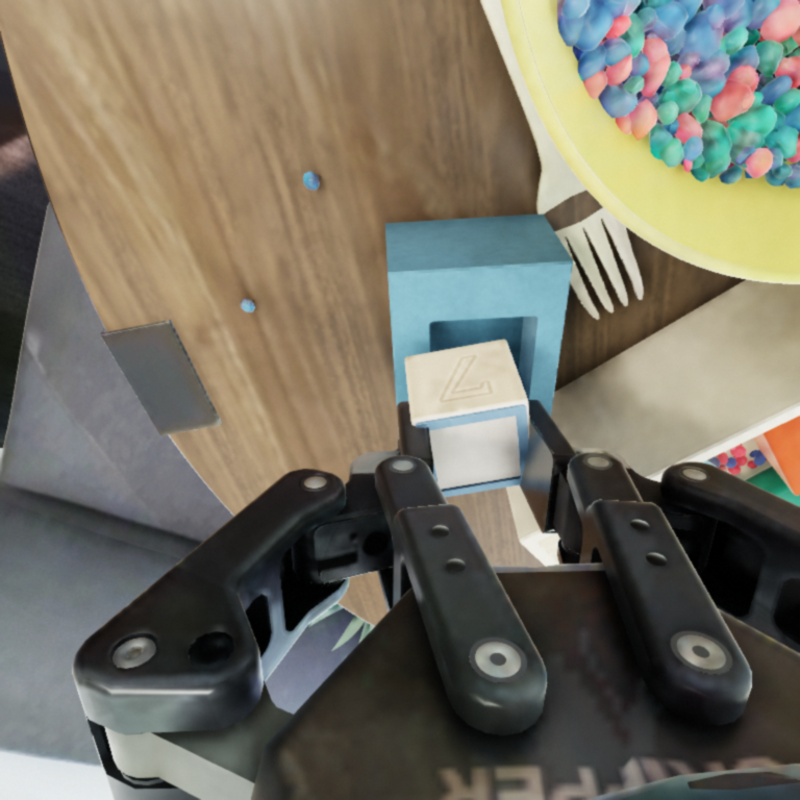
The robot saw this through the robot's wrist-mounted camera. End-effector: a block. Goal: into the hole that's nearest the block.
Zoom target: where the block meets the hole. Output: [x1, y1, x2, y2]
[280, 250, 560, 530]
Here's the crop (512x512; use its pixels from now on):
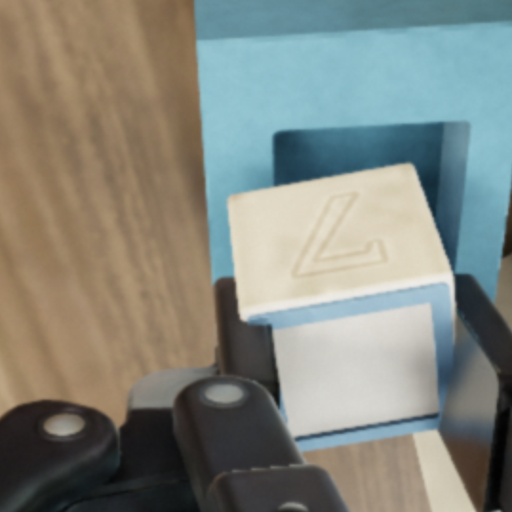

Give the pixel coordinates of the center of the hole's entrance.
(368, 208)

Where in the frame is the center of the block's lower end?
(329, 250)

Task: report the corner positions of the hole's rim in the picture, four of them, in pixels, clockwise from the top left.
(272, 131), (472, 118), (454, 277), (275, 288)

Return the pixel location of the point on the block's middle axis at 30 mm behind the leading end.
(359, 374)

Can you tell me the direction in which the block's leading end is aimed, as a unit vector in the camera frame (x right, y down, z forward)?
[-0.06, -0.62, 0.78]

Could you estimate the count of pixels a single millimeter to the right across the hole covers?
5.7

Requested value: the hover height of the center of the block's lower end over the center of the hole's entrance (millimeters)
13.0 mm

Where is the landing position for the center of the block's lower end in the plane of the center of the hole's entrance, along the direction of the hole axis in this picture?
(321, 206)

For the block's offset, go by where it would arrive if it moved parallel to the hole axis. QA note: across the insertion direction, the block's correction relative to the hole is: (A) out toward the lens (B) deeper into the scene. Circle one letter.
B

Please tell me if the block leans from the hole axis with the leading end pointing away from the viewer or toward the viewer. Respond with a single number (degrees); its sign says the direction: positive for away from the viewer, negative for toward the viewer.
-1

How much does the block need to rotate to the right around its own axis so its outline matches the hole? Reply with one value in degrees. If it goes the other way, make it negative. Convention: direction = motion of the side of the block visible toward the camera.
8

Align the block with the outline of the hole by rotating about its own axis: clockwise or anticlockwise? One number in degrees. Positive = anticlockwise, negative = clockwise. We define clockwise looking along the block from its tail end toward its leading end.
-8

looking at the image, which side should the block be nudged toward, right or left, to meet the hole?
right

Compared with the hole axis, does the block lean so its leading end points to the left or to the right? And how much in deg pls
left, 1°

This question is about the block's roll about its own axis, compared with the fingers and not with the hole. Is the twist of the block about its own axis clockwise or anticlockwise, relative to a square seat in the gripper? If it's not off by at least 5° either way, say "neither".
anticlockwise
